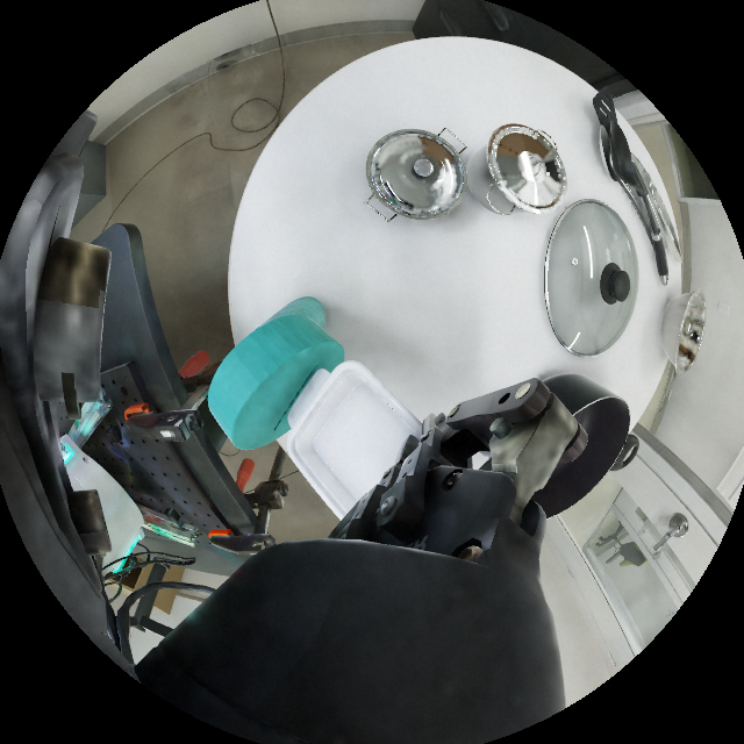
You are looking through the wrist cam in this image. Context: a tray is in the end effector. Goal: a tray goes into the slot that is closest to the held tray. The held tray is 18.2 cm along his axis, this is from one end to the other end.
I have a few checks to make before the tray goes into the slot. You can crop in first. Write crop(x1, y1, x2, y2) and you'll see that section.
crop(220, 330, 480, 590)
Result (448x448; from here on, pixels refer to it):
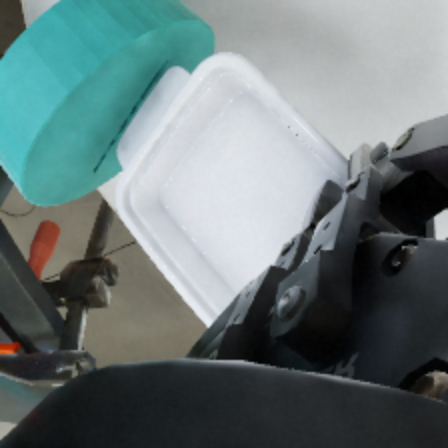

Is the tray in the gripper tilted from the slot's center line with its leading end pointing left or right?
right

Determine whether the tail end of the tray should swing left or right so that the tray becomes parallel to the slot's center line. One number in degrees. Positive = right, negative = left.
5

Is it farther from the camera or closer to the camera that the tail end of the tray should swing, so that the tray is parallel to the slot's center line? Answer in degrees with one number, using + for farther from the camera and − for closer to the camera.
7

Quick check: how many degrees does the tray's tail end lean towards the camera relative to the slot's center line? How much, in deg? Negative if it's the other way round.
7

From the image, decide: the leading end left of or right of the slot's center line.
right

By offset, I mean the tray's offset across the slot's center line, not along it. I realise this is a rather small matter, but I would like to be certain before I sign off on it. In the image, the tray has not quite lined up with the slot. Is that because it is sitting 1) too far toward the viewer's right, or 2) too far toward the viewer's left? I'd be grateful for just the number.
1

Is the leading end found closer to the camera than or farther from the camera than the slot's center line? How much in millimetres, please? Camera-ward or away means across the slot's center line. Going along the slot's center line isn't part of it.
Unclear from this view: somewhere between 24.0 mm closer and 12.0 mm closer. A closer look or another angle would help.
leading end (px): (141, 106)
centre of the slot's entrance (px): (126, 121)
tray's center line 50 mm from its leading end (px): (211, 191)
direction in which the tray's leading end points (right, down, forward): [-0.66, -0.66, 0.35]
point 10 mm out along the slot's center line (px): (139, 136)
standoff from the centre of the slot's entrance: 6.0 mm
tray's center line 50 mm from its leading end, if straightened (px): (220, 186)
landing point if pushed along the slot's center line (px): (132, 97)
